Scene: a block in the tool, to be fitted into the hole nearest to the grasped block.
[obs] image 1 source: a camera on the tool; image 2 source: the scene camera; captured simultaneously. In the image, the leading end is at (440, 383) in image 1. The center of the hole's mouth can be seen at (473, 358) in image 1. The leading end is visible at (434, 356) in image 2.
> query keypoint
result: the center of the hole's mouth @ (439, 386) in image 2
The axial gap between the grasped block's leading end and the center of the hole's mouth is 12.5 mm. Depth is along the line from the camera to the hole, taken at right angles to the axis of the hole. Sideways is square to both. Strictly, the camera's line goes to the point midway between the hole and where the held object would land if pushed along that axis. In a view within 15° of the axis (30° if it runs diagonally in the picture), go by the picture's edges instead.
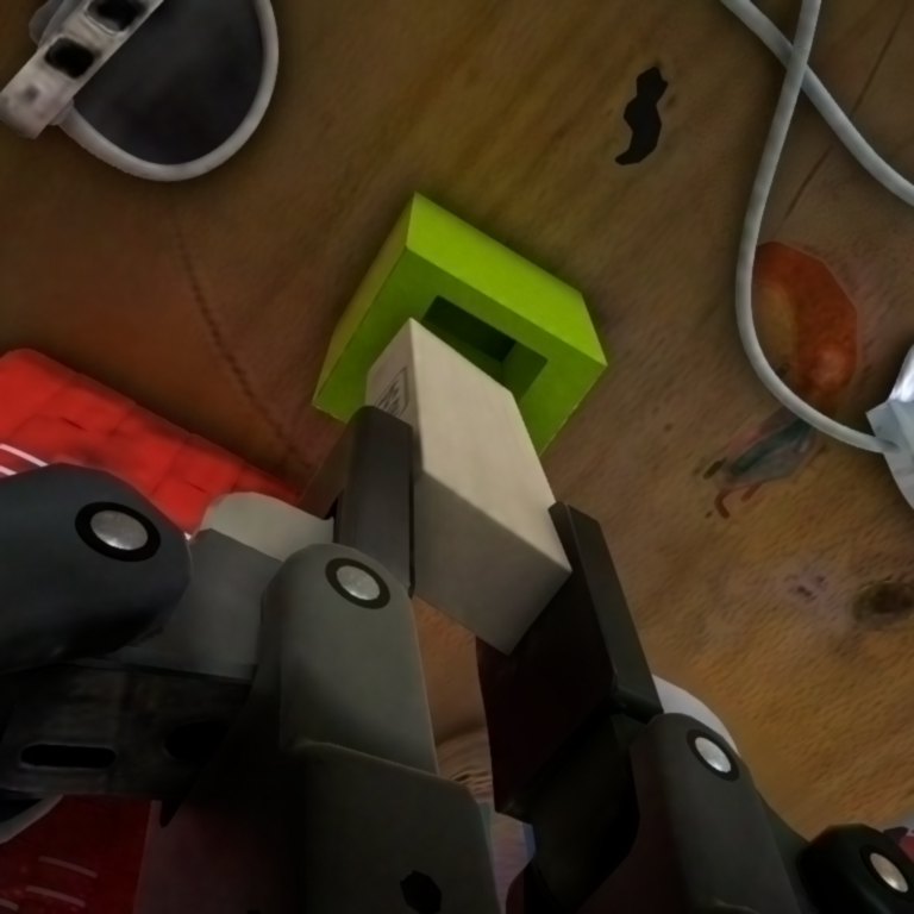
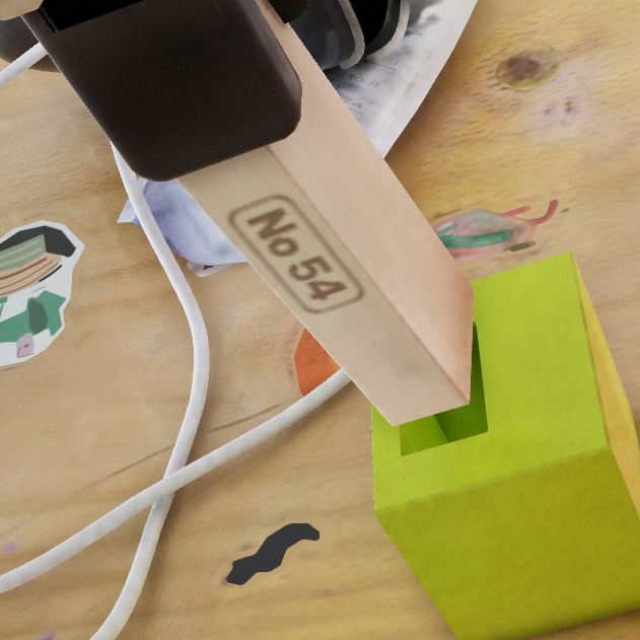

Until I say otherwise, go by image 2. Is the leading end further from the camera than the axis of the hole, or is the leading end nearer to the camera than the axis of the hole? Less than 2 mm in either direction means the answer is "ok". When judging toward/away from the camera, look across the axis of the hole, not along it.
nearer
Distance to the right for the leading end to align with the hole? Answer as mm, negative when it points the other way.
-1.6
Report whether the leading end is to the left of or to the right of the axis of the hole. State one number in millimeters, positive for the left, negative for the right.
-1.6
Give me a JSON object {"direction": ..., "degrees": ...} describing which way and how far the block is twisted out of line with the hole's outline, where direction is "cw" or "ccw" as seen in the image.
{"direction": "cw", "degrees": 7}
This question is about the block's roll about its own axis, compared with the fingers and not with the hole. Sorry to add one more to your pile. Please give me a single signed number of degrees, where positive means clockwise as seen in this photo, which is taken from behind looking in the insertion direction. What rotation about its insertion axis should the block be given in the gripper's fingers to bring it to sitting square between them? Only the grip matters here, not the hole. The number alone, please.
-7
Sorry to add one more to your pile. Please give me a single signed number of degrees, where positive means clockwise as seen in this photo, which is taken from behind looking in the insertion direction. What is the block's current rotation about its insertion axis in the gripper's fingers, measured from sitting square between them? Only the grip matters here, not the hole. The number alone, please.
7
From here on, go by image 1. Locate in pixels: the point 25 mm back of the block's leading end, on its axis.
(448, 427)
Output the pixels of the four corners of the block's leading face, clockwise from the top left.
(410, 316), (512, 393), (468, 446), (366, 372)
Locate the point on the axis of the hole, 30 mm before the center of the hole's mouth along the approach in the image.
(477, 424)
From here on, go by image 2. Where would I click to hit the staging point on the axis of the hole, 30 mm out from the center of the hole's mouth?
(372, 261)
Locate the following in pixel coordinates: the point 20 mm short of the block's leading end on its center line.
(371, 275)
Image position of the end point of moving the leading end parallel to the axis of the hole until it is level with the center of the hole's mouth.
(460, 405)
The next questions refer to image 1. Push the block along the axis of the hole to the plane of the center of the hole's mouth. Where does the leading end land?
(441, 357)
